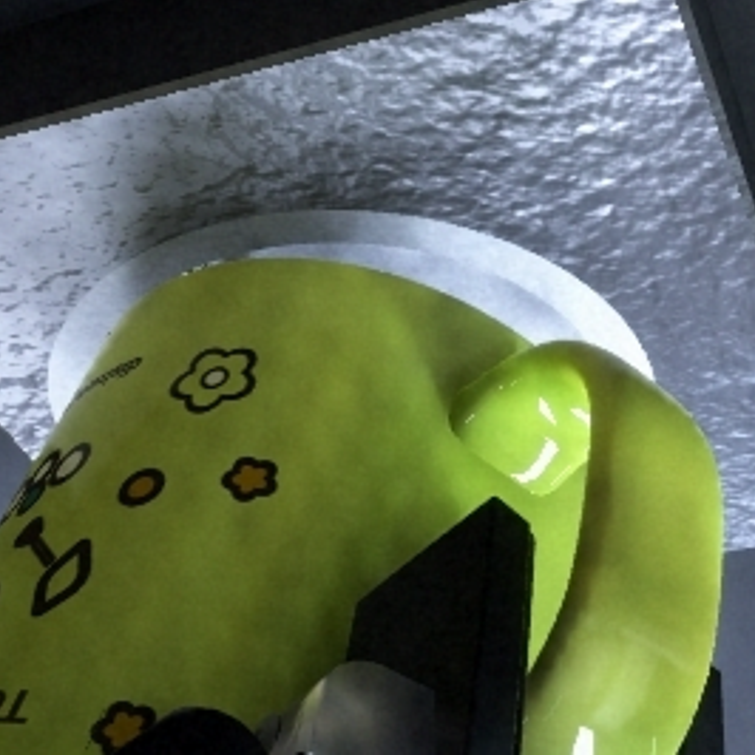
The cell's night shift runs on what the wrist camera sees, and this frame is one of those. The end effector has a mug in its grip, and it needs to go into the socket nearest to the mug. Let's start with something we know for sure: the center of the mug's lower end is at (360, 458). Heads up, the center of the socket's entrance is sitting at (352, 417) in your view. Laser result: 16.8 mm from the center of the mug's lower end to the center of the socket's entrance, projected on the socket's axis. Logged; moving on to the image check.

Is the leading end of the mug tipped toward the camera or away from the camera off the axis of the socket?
Away

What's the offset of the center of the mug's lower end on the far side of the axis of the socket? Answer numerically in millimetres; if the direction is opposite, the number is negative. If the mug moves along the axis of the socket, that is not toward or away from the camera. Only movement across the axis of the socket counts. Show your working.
Leading end at (360, 458), socket at (352, 417)
Gap along the axis ≈ 16.8 mm
Pushed straight in, it lands at (365, 369)
Its miss has a component of 48.8 px toward the camera
Scale that way ≈ 3.8 px/mm
Offset = 48.8 / 3.8 = 12.8 mm
=> -12.8

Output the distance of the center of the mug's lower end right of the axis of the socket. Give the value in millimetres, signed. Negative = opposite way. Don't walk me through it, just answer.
1.7

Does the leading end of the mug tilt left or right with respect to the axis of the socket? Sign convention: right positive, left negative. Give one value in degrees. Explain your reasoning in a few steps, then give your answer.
Leading end at (360, 458)
30 mm back along its center line: (297, 624)
If it were straight, that would be at (348, 639)
The difference has a component of 52.3 px left
At about 7.29 px/mm, that's 52.3 / 7.29 = 7.2 mm
Its tail end leans asin(7.2 / 30) = 14° that way, so its leading end points right
=> 14

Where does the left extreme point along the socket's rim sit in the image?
(91, 401)

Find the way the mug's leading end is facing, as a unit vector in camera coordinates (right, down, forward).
[0.26, -0.64, 0.72]

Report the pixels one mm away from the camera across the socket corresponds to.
3.7
